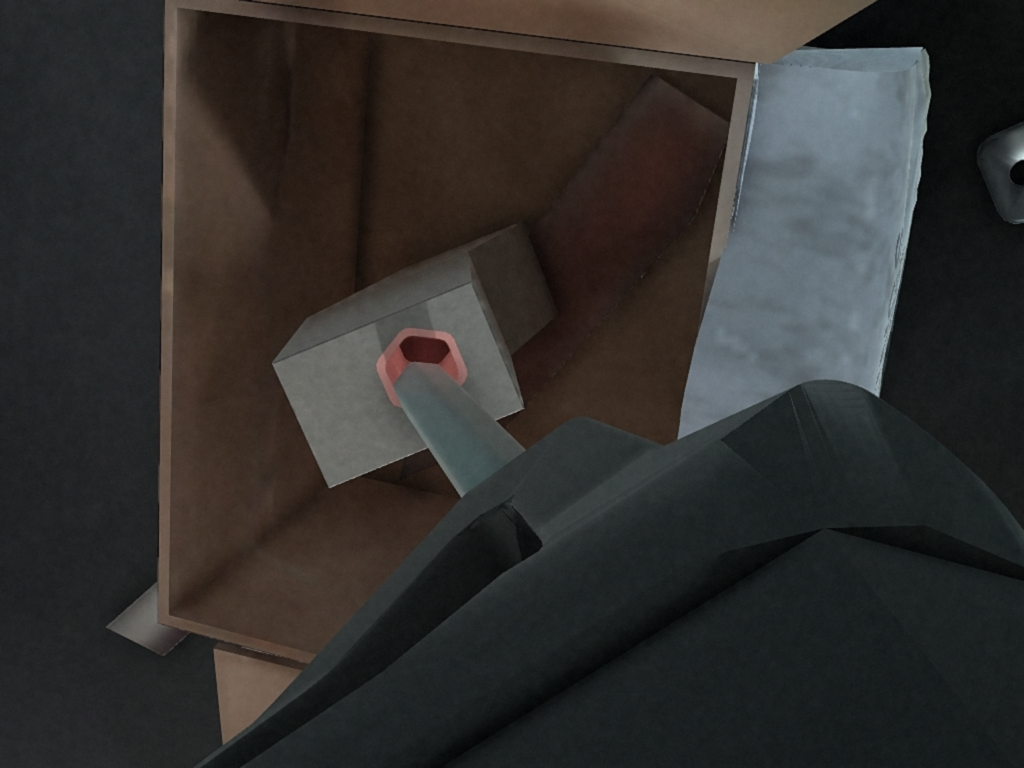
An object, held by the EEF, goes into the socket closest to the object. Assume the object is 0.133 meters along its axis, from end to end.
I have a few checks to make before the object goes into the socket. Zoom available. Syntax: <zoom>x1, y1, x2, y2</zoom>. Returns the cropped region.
<zoom>310, 290, 510, 490</zoom>
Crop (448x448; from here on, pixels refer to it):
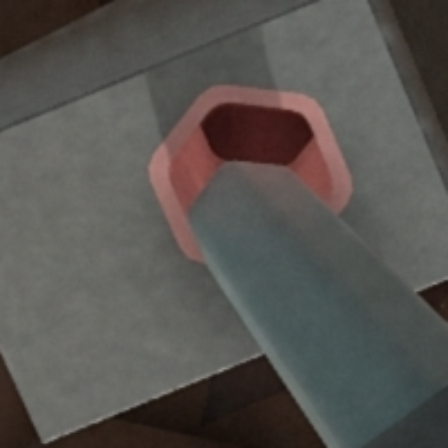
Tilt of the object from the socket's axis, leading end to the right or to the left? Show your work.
Leading end at (249, 219)
50 mm back along its center line: (381, 378)
If it were straight, that would be at (226, 419)
The difference has a component of 155.4 px to the right
At about 19.74 px/mm, that's 155.4 / 19.74 = 7.9 mm
Its tail end leans asin(7.9 / 50) = 9° that way, so its leading end points to the left
So: left
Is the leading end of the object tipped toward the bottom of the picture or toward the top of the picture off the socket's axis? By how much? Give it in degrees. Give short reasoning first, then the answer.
Leading end at (249, 219)
50 mm back along its center line: (381, 378)
If it were straight, that would be at (226, 419)
The difference has a component of 35.5 px toward the top of the picture
At about 19.05 px/mm, that's 35.5 / 19.05 = 1.9 mm
Its tail end leans asin(1.9 / 50) = 2° that way, so its leading end points toward the bottom of the picture
So: 2 deg down
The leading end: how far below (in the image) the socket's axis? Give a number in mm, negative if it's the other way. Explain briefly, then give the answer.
Leading end at (249, 219), socket at (250, 178)
Gap along the axis ≈ 1.3 mm
Pushed straight in, it lands at (250, 215)
Its miss has a component of 36.6 px toward the bottom of the picture
Scale that way ≈ 14.27 px/mm
Offset = 36.6 / 14.27 = 2.6 mm
So: 2.6
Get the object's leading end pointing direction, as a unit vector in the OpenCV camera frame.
[-0.20, -0.16, 0.97]
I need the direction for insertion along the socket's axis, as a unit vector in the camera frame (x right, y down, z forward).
[-0.05, -0.20, 0.98]
